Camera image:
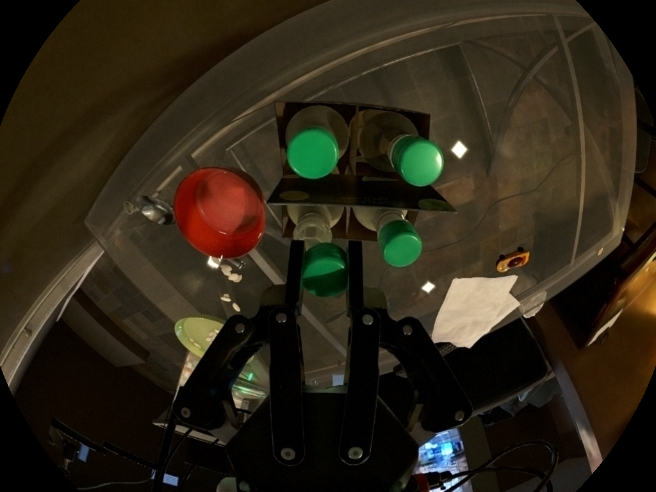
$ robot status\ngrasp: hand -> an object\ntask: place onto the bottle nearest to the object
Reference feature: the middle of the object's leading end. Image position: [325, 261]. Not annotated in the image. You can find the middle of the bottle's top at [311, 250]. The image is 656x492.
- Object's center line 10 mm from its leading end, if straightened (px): [325, 272]
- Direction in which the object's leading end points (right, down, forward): [-0.01, -0.47, 0.88]
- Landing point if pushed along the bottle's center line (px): [325, 252]
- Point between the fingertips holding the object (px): [326, 250]
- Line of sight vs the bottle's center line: 34.5°

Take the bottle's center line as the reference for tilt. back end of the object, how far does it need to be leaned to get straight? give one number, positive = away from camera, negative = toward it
+5.2°

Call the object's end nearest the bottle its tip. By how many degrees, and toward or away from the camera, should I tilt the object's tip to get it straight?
5.2 degrees, toward the camera.

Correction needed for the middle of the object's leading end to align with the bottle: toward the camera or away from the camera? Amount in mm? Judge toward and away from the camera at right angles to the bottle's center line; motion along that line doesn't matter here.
1 mm toward

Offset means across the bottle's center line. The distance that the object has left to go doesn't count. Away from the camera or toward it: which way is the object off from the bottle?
away
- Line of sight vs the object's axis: 31.7°
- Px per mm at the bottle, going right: 1.7
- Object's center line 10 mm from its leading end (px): [325, 271]

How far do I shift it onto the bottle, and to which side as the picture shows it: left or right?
9 mm to the left
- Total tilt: 5.3°
